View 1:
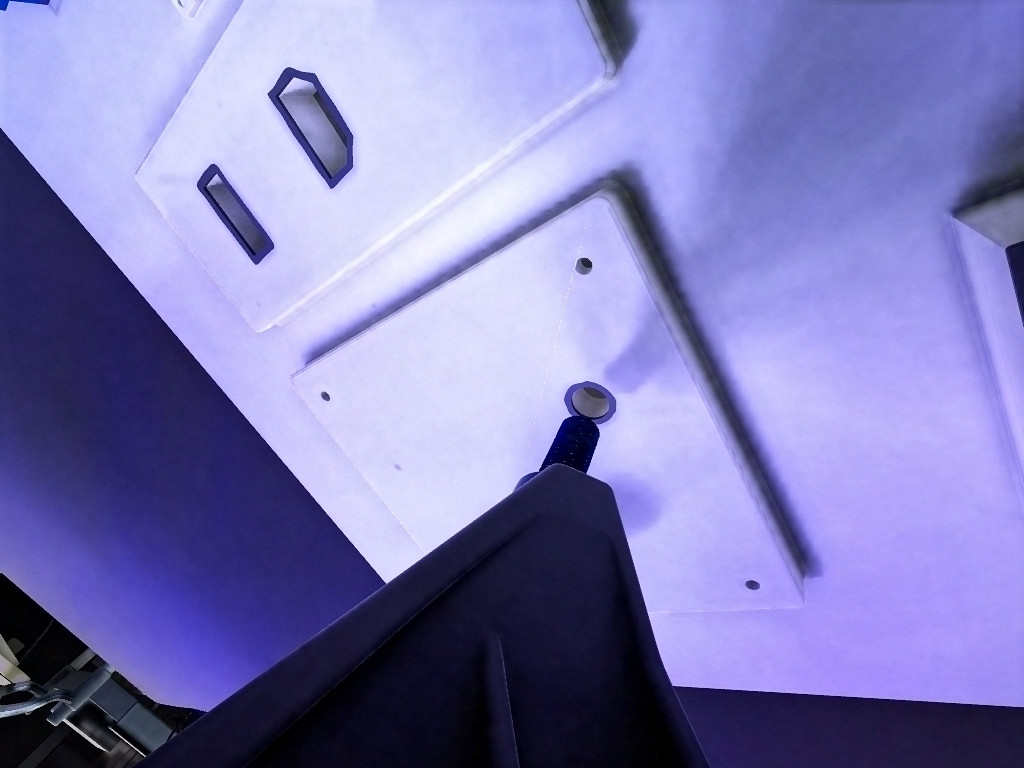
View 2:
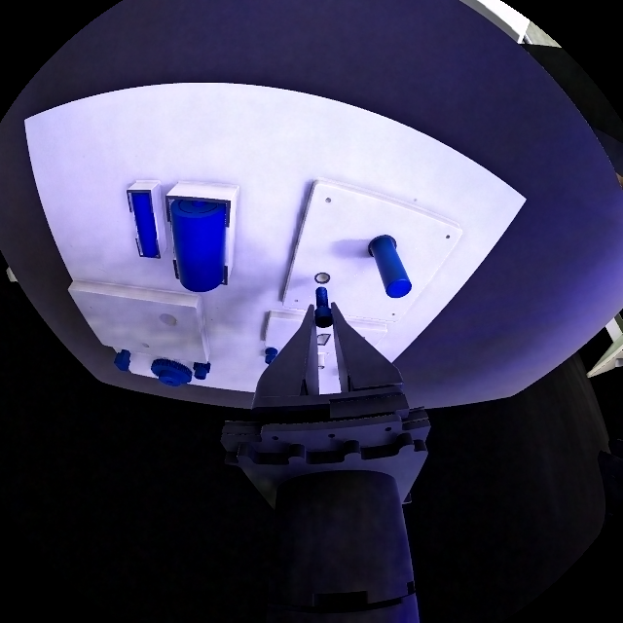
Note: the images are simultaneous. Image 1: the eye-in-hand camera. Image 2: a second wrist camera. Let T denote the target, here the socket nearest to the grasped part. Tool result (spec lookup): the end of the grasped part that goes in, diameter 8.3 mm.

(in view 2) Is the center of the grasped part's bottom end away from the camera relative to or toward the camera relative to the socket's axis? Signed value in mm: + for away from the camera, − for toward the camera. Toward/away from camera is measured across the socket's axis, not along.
0
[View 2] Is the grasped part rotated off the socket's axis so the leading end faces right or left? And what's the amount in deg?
Left, 1°
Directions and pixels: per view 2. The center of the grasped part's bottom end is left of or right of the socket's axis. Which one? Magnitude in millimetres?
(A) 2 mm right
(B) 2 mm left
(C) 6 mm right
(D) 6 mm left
B
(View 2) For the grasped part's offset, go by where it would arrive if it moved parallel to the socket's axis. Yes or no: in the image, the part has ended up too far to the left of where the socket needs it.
Yes
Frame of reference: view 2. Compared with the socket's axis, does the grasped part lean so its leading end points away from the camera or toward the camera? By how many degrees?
Away, 1°
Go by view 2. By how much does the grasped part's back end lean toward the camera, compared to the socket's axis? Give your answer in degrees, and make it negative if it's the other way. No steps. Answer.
1
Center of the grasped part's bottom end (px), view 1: x=580, y=430
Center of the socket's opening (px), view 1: x=589, y=403
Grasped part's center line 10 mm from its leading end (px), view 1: x=566, y=461
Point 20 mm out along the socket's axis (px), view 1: x=565, y=458
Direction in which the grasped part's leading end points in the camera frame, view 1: [0.37, -0.52, 0.77]
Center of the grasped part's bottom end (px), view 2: x=321, y=290
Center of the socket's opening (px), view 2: x=322, y=278
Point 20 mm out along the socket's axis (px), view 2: x=324, y=298
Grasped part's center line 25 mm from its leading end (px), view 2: x=324, y=318
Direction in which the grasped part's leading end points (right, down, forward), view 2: [-0.05, -0.77, 0.64]
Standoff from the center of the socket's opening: 12 mm
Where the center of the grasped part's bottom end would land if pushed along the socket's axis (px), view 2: x=320, y=278
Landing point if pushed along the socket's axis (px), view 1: x=594, y=399
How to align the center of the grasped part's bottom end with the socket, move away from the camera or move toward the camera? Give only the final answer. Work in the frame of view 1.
Away
